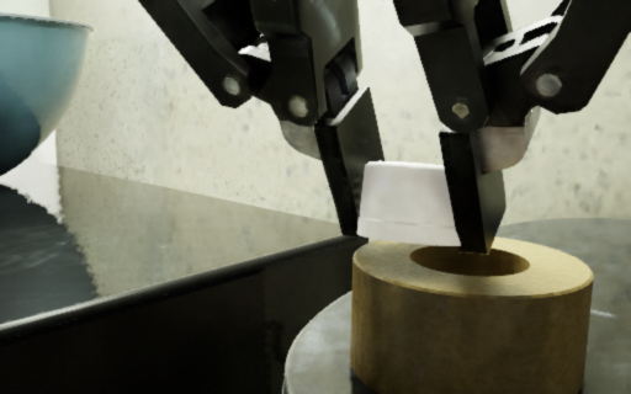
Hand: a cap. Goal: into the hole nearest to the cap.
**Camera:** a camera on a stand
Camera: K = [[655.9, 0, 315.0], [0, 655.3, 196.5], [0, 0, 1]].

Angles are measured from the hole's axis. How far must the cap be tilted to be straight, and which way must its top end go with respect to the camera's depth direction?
10 degrees, top end toward the camera
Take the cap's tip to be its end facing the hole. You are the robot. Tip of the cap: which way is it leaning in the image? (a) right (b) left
b
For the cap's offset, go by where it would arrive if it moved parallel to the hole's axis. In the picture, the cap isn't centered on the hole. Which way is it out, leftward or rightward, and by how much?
Leftward, 15 mm
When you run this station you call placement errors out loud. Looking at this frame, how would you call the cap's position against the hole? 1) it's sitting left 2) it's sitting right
1
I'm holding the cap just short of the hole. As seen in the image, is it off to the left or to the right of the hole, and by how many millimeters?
To the left, 15 mm
